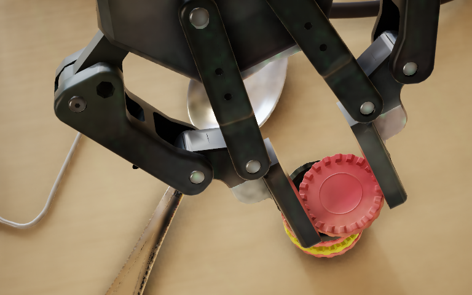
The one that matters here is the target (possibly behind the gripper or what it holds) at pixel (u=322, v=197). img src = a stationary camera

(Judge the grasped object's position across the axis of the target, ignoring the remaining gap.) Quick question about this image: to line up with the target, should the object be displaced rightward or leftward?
It should be displaced leftward.
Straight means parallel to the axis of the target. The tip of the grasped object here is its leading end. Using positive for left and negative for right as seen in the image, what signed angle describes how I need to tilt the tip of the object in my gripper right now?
12°
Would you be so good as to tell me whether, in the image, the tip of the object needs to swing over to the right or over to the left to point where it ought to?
It needs to swing 12° over to the left.
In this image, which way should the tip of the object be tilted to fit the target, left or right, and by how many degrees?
Left, 12 degrees
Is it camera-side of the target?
Yes.
